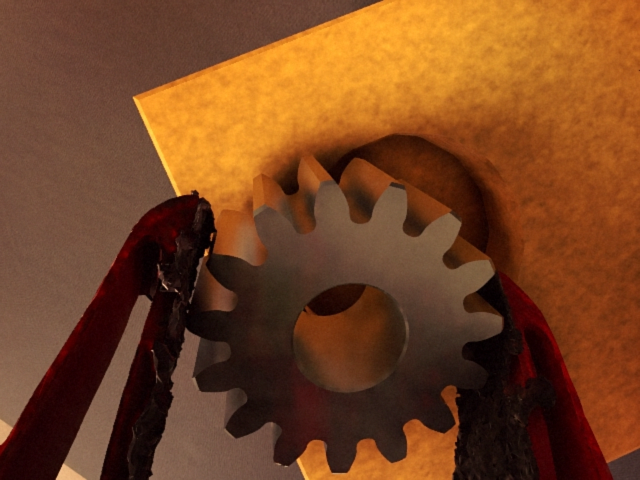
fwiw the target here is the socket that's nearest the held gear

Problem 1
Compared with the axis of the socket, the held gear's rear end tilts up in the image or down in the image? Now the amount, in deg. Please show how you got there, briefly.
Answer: Leading end at (325, 275)
20 mm back along its center line: (344, 322)
If it were straight, that would be at (347, 309)
The difference has a component of 13.1 px down in the image
At about 6.81 px/mm, that's 13.1 / 6.81 = 1.9 mm
Its rear end leans asin(1.9 / 20) = 5° that way, so its leading end points up in the image
=> 5° down
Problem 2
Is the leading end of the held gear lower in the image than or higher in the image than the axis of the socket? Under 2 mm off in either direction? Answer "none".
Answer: Lower
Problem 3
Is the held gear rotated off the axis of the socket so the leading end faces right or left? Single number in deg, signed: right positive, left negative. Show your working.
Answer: Leading end at (325, 275)
20 mm back along its center line: (344, 322)
If it were straight, that would be at (347, 309)
The difference has a component of 3.2 px left
At about 6.99 px/mm, that's 3.2 / 6.99 = 0.5 mm
Its rear end leans asin(0.5 / 20) = 1° that way, so its leading end points right
=> 1
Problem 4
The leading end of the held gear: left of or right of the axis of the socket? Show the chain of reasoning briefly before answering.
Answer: Leading end at (325, 275), socket at (411, 254)
Gap along the axis ≈ 3.7 mm
Pushed straight in, it lands at (322, 270)
Its miss has a component of 88.8 px left
Scale that way ≈ 5.28 px/mm
Offset = 88.8 / 5.28 = 16.8 mm
=> Left
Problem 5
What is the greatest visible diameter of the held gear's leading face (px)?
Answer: 239
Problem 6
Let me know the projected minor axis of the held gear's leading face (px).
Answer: 224
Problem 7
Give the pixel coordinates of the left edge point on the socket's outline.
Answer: (291, 258)
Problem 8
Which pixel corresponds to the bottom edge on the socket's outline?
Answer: (407, 368)
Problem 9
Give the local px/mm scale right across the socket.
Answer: 5.2
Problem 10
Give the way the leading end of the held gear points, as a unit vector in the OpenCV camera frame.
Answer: [-0.12, -0.27, 0.96]
